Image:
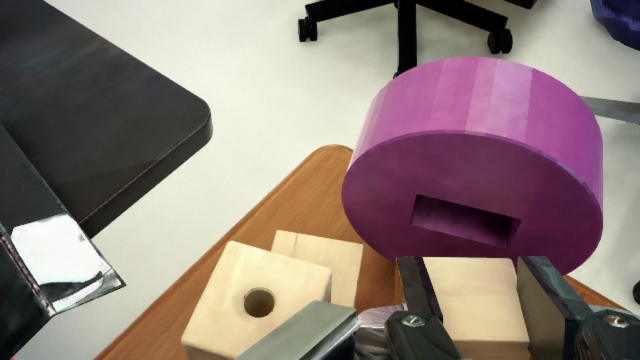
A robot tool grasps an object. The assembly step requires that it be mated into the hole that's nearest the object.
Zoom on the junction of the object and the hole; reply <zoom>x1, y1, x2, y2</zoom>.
<zoom>360, 120, 600, 360</zoom>
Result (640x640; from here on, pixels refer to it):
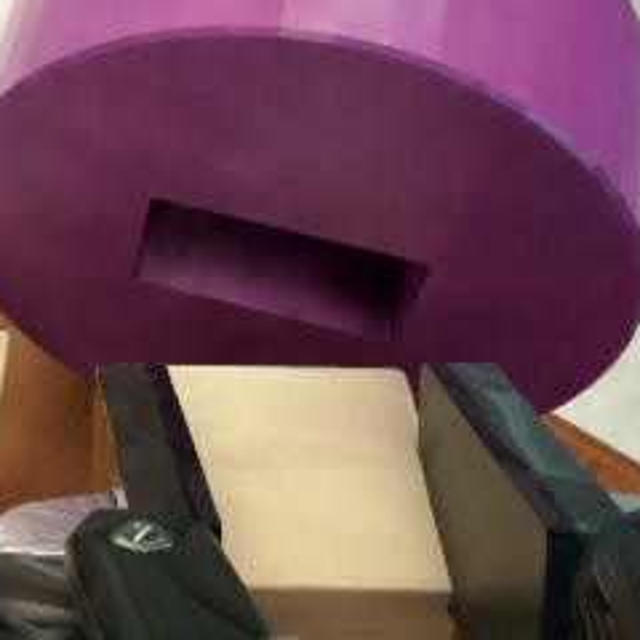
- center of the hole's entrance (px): (275, 271)
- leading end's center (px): (260, 406)
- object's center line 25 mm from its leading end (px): (295, 596)
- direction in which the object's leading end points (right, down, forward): [0.03, -0.66, 0.75]
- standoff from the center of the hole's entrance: 13.4 mm
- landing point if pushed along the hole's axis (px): (276, 311)

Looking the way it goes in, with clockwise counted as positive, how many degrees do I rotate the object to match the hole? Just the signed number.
+4

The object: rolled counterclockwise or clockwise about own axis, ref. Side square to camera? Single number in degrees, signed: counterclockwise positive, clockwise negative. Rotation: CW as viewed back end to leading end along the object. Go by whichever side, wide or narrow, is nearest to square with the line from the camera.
-14

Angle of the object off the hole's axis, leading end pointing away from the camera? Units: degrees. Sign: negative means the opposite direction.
9

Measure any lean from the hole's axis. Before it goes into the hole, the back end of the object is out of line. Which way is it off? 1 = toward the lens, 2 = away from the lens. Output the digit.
1

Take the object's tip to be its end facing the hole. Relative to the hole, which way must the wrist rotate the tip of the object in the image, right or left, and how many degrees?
Right, 15 degrees

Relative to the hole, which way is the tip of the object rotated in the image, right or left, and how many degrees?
Left, 15 degrees

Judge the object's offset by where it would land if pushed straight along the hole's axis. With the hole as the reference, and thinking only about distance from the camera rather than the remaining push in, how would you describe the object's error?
Further from the camera than the target

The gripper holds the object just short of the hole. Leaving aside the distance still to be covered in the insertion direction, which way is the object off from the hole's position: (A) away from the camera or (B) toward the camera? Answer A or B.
A

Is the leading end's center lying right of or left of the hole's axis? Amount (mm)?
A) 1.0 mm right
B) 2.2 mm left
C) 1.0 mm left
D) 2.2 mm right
A
